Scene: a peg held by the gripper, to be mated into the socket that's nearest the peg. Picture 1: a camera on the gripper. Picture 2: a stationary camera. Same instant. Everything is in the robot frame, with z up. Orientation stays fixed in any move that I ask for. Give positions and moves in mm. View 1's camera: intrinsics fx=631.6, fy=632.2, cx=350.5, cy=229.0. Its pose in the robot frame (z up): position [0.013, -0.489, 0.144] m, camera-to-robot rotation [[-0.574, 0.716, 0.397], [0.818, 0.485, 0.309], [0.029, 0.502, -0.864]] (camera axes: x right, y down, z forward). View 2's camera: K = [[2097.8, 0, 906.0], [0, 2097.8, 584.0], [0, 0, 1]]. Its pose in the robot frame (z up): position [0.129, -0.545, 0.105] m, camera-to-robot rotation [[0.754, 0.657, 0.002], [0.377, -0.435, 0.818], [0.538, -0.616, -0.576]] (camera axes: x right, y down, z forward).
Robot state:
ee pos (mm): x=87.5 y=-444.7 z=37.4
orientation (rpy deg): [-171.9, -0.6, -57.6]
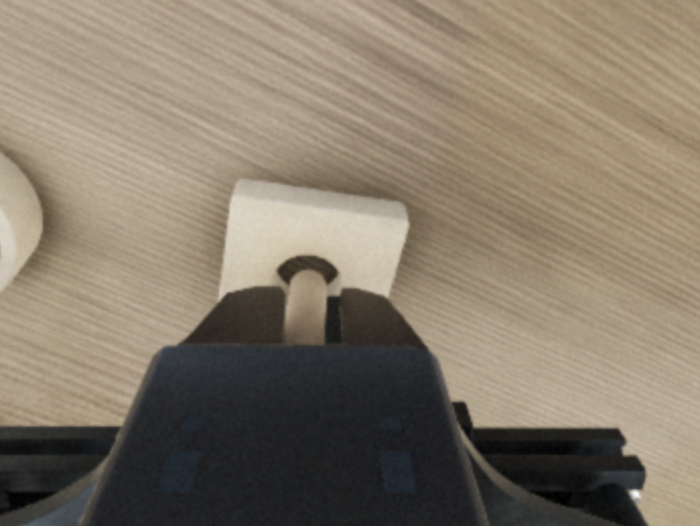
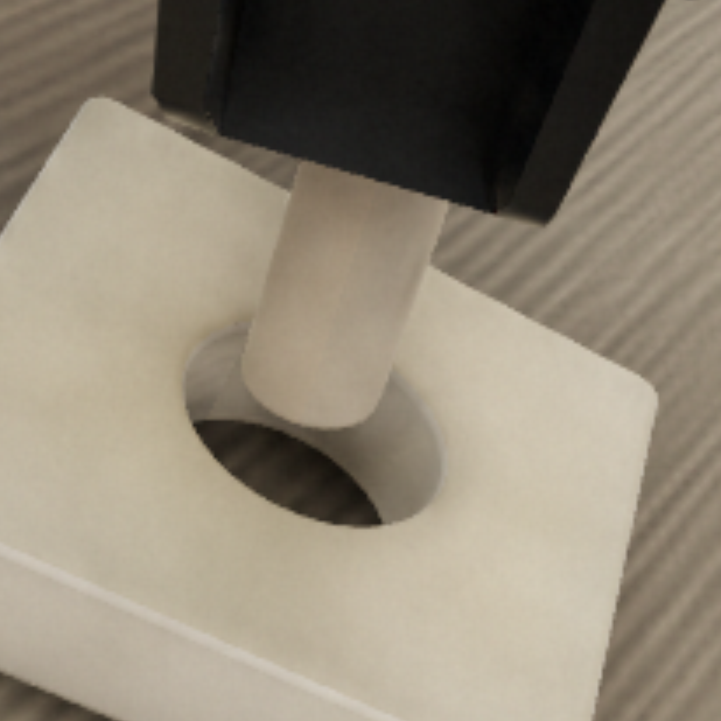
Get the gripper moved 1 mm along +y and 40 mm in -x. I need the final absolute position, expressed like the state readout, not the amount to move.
x=47.5 y=-443.7 z=37.4

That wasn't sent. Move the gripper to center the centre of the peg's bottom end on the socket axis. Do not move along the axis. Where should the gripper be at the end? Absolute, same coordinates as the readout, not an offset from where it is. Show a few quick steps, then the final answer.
Now at x=87.5 y=-444.7 z=37.4
Move by x=1.5 y=0.6 z=0.0
x: 87.5 + 1.5 = 89.0
y: -444.7 + 0.6 = -444.1
z: 37.4 + 0.0 = 37.4
Answer: x=89.0 y=-444.1 z=37.4
